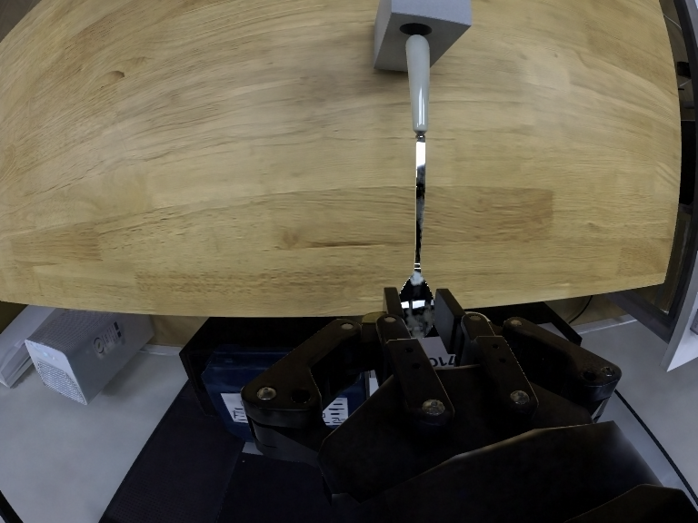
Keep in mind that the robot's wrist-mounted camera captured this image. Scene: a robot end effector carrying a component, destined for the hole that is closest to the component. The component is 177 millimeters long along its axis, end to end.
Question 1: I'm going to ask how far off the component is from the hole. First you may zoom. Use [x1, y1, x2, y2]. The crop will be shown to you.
[350, 0, 470, 120]
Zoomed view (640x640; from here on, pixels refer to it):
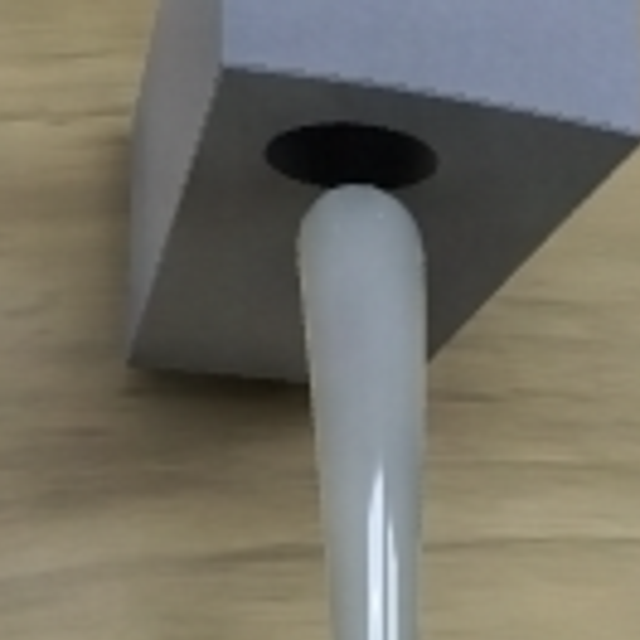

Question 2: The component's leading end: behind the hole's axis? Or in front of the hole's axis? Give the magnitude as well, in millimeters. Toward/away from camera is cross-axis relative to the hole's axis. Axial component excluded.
1.7 mm behind

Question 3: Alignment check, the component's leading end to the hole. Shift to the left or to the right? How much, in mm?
0.6 mm left

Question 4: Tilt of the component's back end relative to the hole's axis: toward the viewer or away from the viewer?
toward

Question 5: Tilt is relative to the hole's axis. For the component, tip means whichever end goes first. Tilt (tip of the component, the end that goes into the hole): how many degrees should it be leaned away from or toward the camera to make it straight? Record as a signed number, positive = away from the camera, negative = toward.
-5.6°

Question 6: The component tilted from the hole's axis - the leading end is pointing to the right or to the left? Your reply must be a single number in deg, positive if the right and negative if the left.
-2.8

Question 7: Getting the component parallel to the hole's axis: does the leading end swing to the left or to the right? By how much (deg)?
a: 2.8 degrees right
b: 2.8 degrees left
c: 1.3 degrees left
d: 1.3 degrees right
a
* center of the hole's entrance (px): [351, 158]
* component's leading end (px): [357, 191]
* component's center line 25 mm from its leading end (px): [367, 384]
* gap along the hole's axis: 3.5 mm
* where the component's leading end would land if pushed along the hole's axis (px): [357, 164]
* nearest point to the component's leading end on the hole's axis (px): [351, 185]
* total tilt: 6.3 degrees
